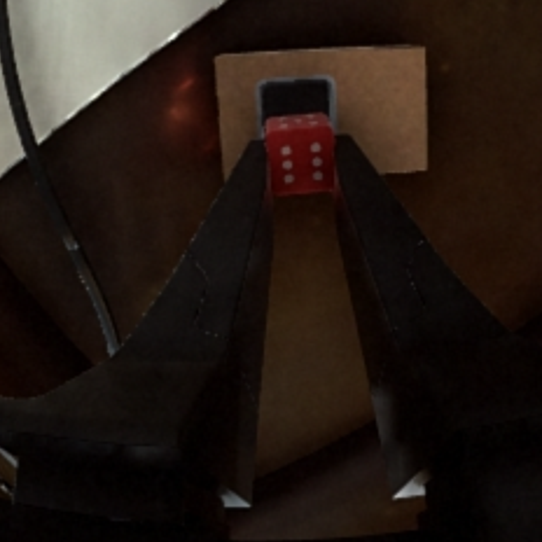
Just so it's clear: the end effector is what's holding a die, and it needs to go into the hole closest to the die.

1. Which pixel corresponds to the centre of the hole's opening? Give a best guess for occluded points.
(297, 116)

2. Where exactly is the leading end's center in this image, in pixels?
(298, 143)

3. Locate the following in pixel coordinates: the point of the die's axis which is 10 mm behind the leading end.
(301, 157)

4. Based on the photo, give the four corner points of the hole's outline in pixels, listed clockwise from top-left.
(258, 82), (331, 78), (334, 150), (263, 154)

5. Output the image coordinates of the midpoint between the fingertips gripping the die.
(294, 153)

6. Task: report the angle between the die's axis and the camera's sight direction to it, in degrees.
17 deg

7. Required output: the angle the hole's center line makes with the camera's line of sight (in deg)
9 deg

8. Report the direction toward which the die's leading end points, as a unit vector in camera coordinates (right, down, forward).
[-0.07, -0.27, 0.96]

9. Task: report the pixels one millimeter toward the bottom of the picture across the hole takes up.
4.3

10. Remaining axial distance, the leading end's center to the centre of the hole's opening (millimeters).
Can't tell exactly when looking along the axis: probably 0 to 11 mm. A side view would help.

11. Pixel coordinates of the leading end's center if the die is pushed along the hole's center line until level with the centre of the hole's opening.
(298, 142)

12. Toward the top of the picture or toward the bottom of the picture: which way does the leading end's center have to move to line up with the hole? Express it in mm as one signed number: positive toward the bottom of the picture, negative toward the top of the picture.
-6.0

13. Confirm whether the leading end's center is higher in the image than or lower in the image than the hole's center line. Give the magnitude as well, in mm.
Lower, 6.0 mm

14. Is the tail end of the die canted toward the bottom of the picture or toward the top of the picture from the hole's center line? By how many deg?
Down, 5 deg

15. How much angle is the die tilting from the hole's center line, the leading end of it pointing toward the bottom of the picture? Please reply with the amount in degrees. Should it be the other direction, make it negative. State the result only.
-5

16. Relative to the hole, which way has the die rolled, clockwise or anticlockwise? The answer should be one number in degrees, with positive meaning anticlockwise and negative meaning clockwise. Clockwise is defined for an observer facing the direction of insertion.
2

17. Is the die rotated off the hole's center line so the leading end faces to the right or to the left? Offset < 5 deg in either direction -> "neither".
neither

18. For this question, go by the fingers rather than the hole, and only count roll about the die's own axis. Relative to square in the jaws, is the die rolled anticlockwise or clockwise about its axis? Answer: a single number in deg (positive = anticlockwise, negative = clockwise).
2

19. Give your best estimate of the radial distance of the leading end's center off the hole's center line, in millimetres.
6.0 mm
